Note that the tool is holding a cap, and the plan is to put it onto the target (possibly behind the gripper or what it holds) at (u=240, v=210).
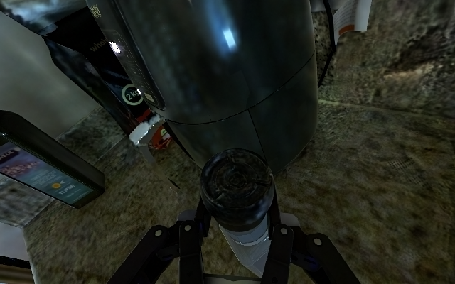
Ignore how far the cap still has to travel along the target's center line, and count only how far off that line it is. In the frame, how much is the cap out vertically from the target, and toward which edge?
3.4 mm, toward the top edge

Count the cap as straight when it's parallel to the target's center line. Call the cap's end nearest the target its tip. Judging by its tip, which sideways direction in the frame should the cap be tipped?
Right
